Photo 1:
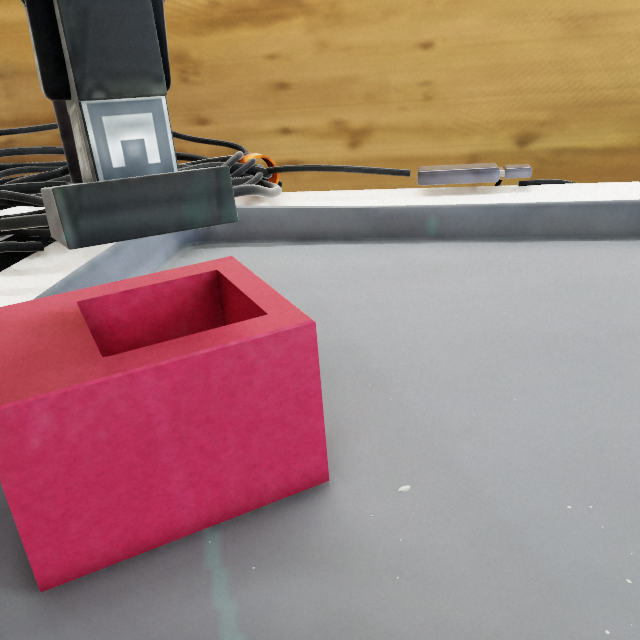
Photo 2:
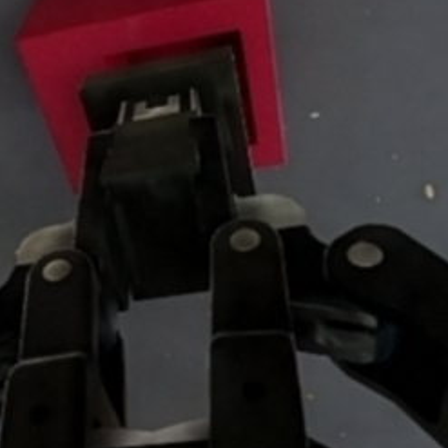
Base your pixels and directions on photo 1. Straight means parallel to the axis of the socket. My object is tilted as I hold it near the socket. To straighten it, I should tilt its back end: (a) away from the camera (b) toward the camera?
b
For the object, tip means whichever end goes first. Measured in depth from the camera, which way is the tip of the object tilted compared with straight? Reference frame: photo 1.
Toward the camera
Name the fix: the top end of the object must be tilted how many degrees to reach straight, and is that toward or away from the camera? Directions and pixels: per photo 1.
10 degrees toward the camera
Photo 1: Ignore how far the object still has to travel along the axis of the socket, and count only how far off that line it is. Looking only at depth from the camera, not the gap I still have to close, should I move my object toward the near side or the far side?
Toward the near side.
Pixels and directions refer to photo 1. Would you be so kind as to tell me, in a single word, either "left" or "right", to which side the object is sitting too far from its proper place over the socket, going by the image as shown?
left
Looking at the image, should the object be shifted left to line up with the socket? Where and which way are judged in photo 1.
No
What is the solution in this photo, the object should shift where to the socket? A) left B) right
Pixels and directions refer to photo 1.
B
